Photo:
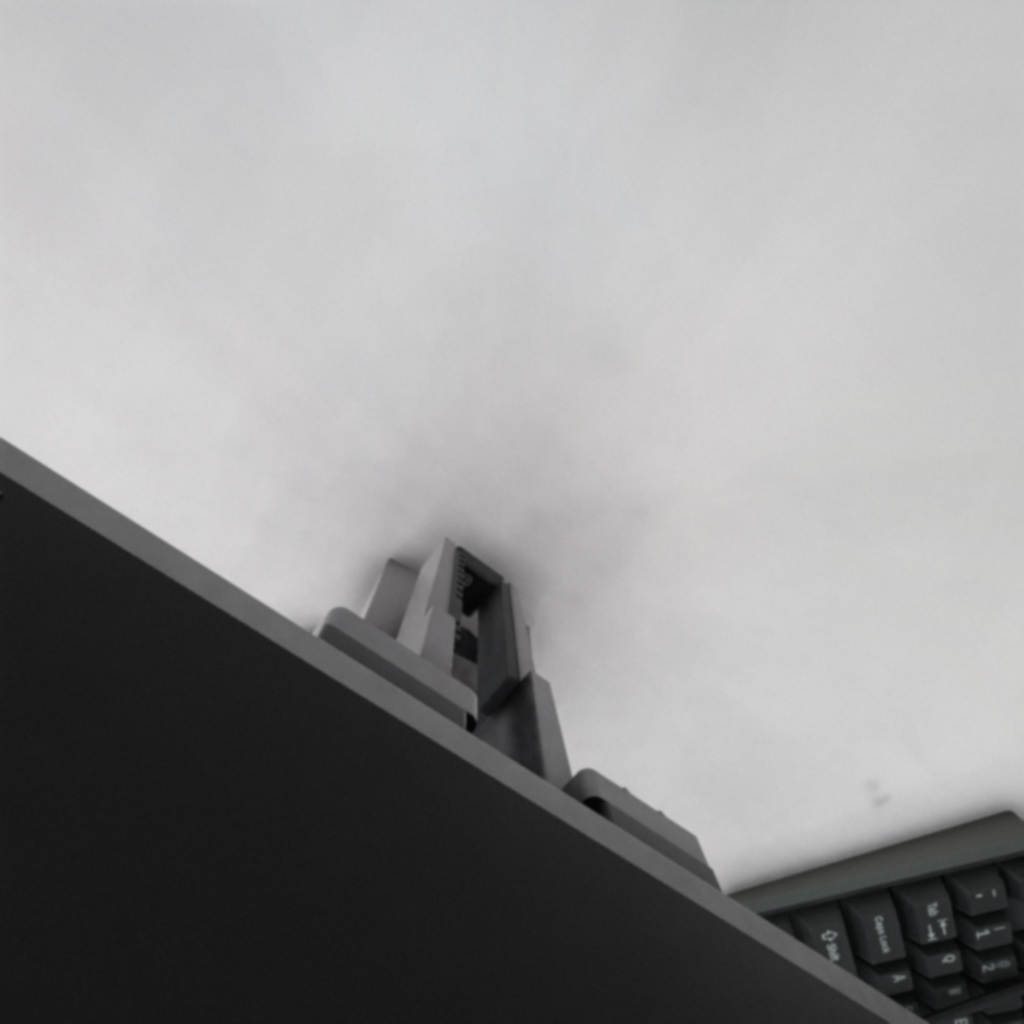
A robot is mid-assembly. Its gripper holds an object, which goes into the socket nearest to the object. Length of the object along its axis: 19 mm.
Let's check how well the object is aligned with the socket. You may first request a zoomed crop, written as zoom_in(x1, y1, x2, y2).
zoom_in(340, 520, 530, 710)
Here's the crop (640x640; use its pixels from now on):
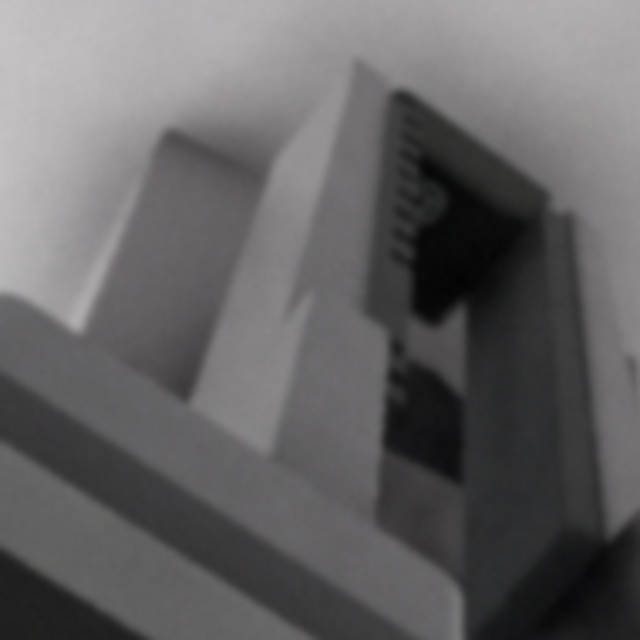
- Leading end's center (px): (356, 287)
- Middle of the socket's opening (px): (398, 402)
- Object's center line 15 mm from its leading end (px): (455, 174)
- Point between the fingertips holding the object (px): (438, 199)
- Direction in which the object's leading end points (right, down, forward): [-0.63, 0.73, 0.28]
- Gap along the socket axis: 3.3 mm
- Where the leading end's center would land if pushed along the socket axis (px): (340, 315)
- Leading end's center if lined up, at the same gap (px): (416, 373)

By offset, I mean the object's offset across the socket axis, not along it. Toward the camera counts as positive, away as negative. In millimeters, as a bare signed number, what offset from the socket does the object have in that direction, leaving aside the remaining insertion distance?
-8.8

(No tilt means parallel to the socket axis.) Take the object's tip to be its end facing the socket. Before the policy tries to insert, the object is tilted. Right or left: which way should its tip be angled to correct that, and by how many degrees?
Right, 10 degrees

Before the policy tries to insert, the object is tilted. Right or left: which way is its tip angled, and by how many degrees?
Left, 10 degrees
